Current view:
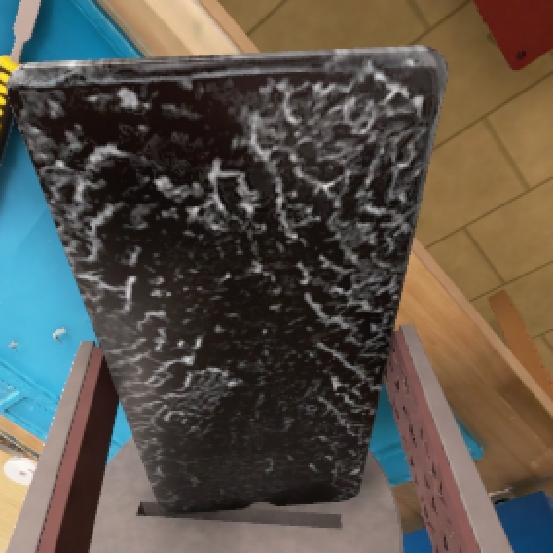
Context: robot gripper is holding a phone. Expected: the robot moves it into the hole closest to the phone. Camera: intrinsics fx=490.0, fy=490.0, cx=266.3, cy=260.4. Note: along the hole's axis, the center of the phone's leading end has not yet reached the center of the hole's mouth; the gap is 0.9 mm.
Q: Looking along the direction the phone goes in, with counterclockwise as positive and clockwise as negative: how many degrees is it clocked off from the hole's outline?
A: 8°
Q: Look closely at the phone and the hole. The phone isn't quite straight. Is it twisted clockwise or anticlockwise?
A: anticlockwise
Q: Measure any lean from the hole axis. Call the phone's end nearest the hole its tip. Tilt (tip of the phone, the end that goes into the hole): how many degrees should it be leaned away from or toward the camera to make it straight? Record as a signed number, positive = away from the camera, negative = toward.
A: -5°
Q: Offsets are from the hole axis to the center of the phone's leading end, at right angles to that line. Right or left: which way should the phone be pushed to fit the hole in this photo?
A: It should be pushed to the left.
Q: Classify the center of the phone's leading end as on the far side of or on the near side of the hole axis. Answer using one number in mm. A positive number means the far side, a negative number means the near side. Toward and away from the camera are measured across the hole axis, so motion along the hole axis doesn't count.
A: 1.9
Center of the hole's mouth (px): x=238, y=514
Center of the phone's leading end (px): x=260, y=505
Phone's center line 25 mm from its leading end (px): x=258, y=472
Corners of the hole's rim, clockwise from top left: x=140, y=501, x=342, y=514, x=342, y=528, x=136, y=515
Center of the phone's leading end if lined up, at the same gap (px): x=238, y=513
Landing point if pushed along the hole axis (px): x=260, y=506
